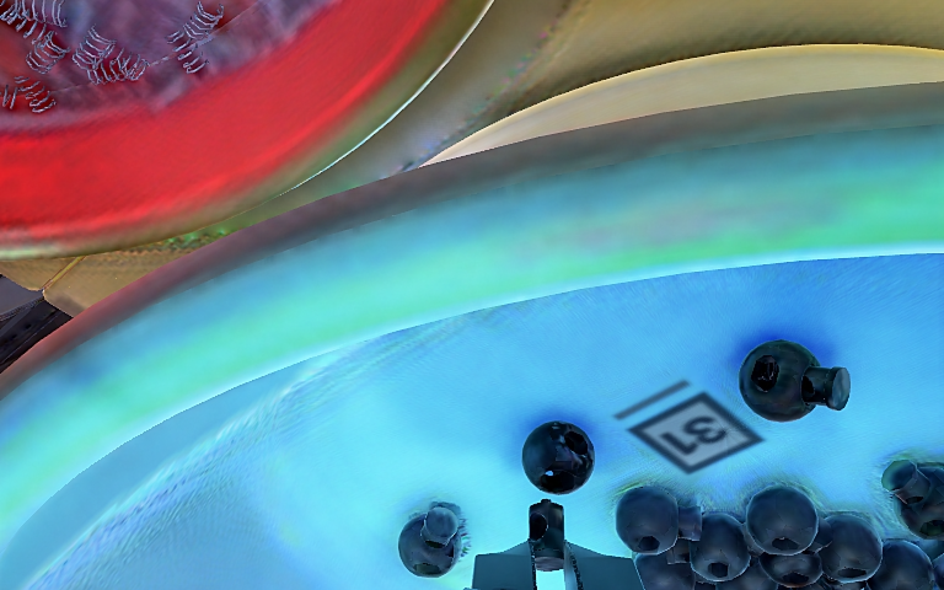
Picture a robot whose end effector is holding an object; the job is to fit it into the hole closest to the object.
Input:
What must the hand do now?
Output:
Tilt the object's rear end 9 deg toward the viewer, pivoting on its leading end. Move the object 2.7 mm to the right and 3.1 mm away from the viewer. Then guide it straight in.
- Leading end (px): (546,500)
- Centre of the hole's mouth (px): (557,481)
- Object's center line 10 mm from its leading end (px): (546,541)
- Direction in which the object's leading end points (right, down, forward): [0.03, -0.81, 0.58]
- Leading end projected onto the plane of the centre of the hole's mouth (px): (546,473)
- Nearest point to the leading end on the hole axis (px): (557,508)
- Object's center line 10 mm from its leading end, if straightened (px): (545,538)
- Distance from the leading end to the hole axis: 4.1 mm
